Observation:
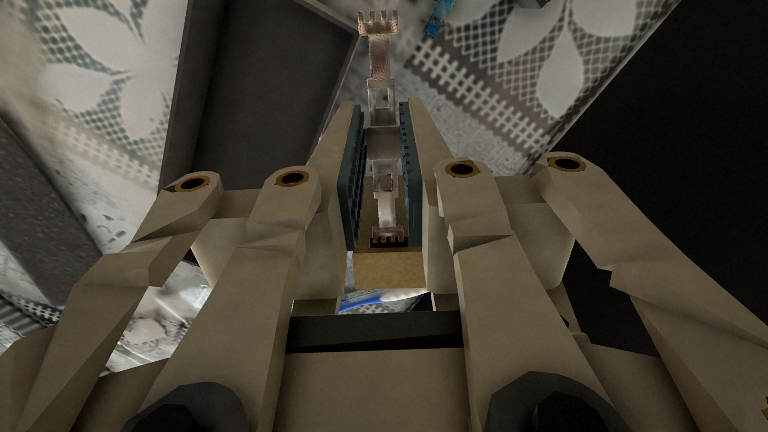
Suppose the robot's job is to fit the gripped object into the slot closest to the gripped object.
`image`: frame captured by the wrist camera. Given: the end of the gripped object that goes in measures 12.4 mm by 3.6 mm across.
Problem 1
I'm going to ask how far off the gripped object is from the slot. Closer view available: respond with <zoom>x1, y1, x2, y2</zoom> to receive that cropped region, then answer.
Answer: <zoom>330, 130, 480, 280</zoom>
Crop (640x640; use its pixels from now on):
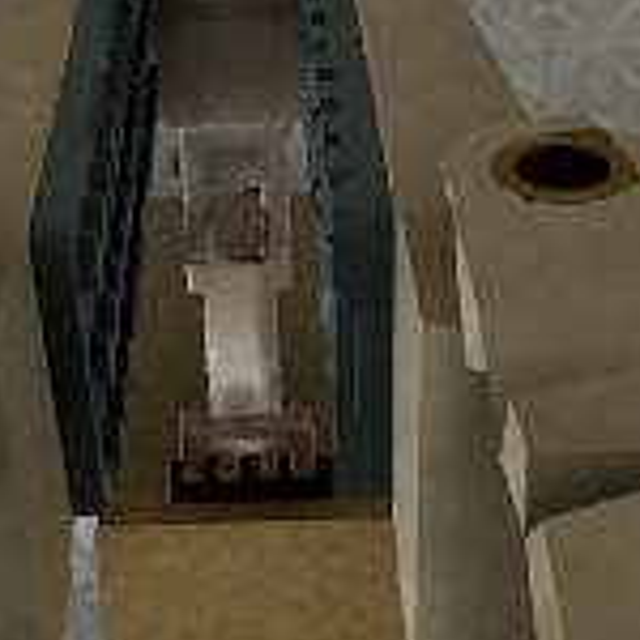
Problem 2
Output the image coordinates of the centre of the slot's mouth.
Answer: (250,479)
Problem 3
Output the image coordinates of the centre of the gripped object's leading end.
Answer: (248,472)
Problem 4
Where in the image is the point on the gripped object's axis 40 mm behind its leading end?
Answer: (229,64)
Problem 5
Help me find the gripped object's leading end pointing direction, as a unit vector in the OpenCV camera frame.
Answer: [0.04, 0.90, 0.43]
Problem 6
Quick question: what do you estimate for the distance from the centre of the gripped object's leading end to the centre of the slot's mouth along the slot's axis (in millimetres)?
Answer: 1 mm
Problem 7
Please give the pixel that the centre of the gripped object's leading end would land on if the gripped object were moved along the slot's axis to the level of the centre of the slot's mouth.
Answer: (248,480)
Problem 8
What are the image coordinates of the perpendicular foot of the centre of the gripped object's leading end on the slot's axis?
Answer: (249,471)
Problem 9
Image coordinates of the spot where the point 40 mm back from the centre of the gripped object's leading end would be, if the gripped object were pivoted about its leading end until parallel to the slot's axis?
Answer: (236,79)
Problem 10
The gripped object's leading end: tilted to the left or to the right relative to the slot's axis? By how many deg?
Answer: Right, 0.7 degrees
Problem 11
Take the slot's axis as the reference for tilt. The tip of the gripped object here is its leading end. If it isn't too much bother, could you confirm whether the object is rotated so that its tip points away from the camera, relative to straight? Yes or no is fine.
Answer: No
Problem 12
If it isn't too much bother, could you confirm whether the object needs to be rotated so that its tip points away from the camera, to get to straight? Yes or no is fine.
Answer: Yes
